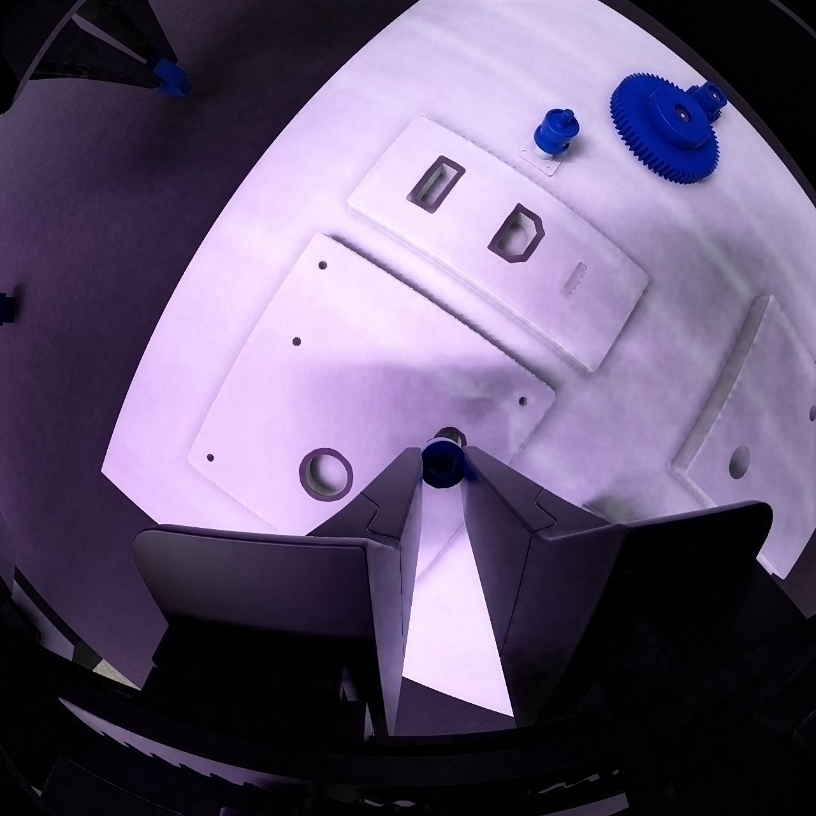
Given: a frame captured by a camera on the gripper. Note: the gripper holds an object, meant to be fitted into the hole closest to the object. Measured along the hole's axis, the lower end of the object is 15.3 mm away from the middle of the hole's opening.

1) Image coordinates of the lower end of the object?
(435, 450)
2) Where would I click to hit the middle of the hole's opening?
(449, 444)
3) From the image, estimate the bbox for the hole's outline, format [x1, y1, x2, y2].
[437, 432, 461, 455]
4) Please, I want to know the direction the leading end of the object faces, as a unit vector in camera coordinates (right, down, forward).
[0.00, -0.03, 1.00]
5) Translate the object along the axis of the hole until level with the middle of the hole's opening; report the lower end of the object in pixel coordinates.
(433, 440)
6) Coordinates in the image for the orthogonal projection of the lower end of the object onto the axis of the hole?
(453, 454)
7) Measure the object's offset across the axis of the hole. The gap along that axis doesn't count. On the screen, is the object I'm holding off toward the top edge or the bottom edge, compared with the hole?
top
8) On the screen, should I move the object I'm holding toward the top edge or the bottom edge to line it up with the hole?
bottom
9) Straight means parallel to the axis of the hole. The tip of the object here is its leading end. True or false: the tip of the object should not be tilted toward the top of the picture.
False
